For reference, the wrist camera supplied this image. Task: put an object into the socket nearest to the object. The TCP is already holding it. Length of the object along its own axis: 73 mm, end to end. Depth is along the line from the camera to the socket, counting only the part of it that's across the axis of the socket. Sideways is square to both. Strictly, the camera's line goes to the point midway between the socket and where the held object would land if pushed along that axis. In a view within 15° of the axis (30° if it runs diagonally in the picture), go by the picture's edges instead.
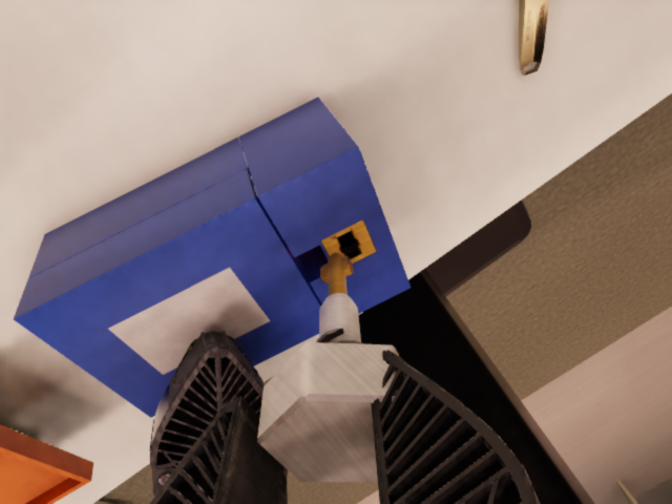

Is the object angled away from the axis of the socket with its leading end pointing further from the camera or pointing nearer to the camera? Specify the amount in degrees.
Further, 6 degrees
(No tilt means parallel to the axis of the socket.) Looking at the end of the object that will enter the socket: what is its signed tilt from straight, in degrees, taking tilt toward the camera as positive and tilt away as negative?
-6°
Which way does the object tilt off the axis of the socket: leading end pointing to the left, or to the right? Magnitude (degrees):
Right, 14 degrees
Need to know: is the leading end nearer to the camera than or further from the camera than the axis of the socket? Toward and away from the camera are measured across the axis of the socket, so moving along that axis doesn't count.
Nearer
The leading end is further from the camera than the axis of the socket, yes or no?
No
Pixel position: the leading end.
(335, 255)
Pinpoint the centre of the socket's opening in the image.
(349, 246)
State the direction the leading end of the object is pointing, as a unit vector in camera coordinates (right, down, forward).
[-0.03, -0.60, 0.80]
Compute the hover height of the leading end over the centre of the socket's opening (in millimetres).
9.7 mm
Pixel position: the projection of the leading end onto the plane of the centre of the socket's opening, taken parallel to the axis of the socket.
(328, 240)
